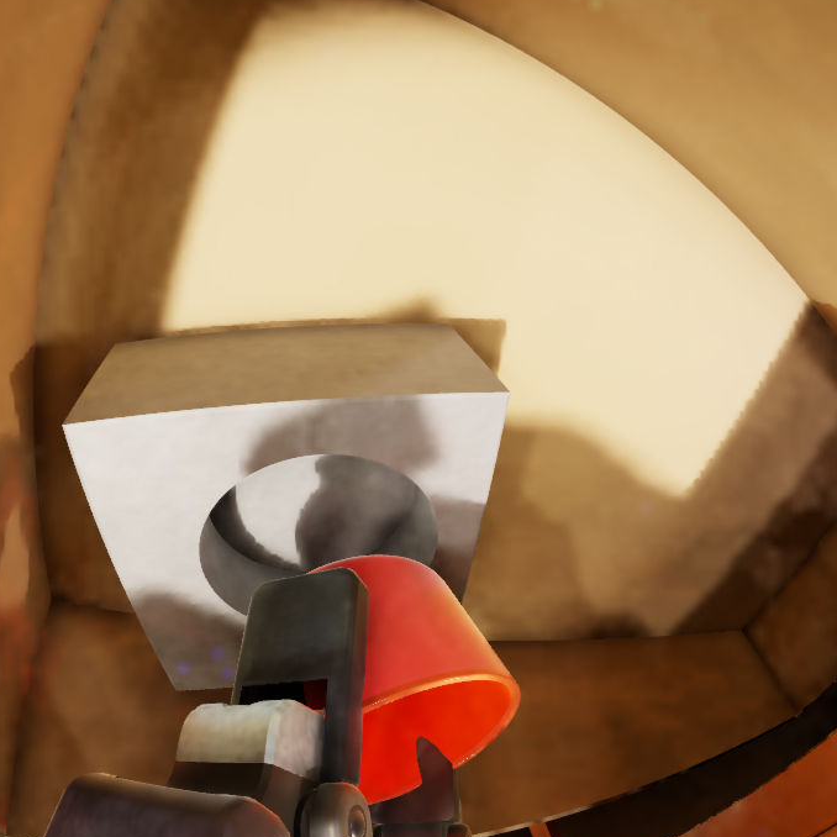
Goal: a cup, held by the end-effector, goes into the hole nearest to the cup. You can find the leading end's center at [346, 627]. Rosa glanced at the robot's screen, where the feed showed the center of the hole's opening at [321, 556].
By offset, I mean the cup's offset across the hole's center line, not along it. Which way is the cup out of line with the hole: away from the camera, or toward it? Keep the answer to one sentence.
It is out of line away from the camera.
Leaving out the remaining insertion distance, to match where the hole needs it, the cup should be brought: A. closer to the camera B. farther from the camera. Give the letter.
A
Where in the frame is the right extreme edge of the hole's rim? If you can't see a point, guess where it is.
[438, 535]
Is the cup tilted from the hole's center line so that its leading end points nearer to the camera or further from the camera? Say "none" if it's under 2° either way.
none
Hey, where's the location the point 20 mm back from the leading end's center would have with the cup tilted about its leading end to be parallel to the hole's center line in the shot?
[361, 700]
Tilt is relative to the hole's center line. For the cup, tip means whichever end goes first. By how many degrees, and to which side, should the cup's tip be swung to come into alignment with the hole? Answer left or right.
9 degrees, right
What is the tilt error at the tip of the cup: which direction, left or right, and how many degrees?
Left, 9°
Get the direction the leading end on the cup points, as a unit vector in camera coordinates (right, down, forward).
[-0.39, -0.57, 0.72]
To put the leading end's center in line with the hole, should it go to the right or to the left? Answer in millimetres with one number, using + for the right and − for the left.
-3
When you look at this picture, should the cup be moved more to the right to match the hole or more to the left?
left
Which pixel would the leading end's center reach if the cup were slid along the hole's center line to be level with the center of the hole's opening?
[340, 597]
